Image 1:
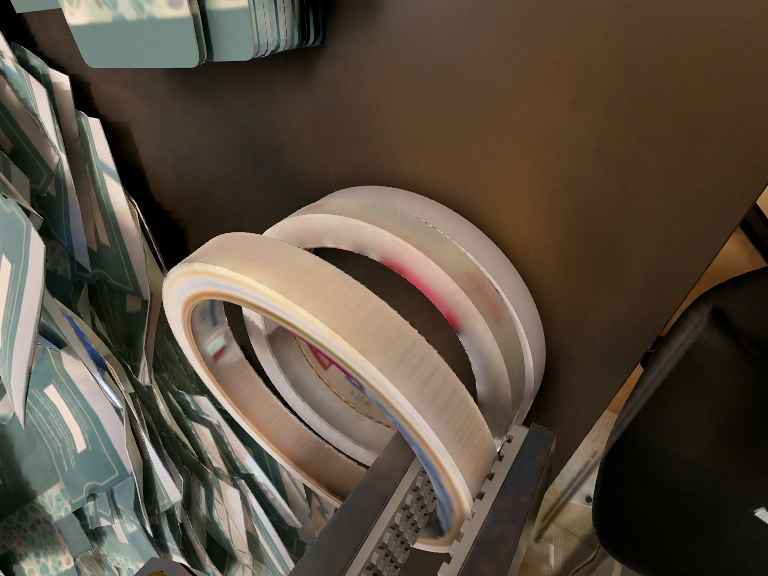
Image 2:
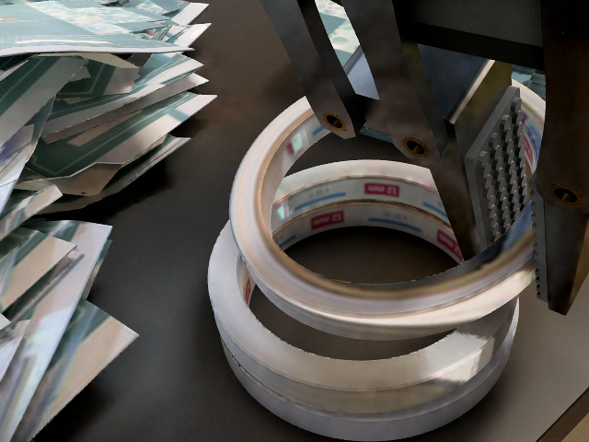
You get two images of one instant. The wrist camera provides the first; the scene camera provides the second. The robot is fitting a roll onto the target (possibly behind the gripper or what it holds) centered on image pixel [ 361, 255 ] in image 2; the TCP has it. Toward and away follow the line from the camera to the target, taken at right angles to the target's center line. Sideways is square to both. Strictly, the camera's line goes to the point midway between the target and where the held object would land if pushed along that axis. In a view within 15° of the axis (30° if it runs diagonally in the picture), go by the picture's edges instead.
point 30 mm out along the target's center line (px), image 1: (294, 434)
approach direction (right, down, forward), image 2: [0.07, 0.72, 0.69]
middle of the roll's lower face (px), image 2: (397, 197)
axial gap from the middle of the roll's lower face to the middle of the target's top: 19.3 mm
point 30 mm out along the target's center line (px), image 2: (361, 181)
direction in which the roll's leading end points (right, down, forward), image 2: [0.24, 0.63, 0.74]
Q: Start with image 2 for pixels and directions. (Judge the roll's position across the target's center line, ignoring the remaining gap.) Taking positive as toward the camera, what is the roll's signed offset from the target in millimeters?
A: -5.6 mm
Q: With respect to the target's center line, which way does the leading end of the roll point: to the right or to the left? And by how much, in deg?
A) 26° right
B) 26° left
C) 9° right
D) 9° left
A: C
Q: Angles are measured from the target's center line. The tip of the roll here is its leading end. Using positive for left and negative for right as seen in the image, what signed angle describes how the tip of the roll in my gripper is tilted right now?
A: -9°
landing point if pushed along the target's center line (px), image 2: (394, 243)
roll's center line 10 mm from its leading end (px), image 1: (307, 417)
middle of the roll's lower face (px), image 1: (333, 387)
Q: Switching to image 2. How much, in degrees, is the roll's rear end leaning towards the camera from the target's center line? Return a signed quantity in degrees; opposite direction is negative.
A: +6
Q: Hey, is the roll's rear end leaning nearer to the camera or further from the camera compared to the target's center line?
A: nearer
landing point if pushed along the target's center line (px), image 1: (372, 344)
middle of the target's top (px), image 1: (358, 364)
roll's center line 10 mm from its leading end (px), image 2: (392, 173)
